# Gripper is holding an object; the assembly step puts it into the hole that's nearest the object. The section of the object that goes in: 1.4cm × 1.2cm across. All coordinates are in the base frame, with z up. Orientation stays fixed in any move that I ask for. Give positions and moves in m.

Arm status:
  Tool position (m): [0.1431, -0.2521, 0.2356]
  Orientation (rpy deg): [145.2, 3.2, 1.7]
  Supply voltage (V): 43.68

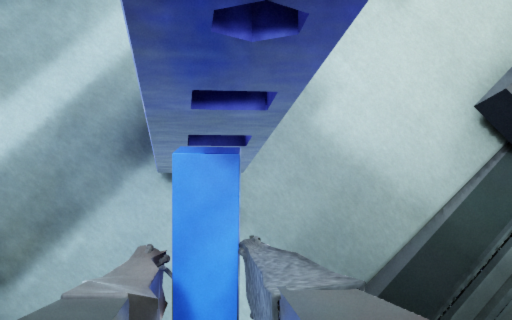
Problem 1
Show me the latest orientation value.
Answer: [145.2, 3.2, 1.7]
